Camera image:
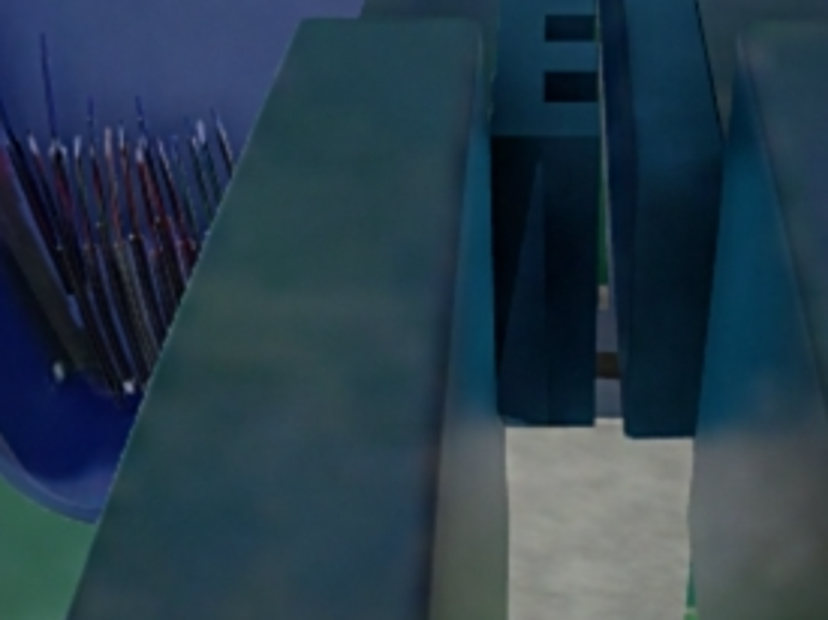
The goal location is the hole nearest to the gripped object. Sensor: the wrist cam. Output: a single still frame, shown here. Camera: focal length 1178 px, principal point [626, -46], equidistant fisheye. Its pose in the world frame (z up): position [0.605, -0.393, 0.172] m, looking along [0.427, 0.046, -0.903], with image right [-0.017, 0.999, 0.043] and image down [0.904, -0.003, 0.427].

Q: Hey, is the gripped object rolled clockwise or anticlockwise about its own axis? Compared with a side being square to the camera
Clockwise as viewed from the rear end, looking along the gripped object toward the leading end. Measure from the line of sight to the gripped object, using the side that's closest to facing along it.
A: Clockwise
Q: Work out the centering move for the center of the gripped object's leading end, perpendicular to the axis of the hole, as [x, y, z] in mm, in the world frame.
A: [0.0, 0.8, 7.2]
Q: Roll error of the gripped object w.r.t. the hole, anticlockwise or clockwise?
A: Clockwise
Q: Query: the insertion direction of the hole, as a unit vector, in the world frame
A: [1.00, 0.00, 0.00]
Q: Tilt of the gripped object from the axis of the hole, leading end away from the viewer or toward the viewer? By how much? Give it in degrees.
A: Away, 2 deg
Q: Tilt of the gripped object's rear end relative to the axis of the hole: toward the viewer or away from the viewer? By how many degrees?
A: Toward, 2 deg
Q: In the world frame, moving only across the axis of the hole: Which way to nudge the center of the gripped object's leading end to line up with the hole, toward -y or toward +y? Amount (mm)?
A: +y, 0.8 mm
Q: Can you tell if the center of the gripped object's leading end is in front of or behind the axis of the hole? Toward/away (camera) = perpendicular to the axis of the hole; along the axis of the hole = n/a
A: Behind
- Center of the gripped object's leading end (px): [584, 305]
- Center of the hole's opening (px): [595, 364]
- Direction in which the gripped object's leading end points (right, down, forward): [-0.01, 0.89, 0.45]
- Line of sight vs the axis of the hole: 45 deg
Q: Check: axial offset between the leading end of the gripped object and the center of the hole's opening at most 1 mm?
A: Yes
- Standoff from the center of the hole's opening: 0.7 mm
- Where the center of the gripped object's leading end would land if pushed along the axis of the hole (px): [584, 310]
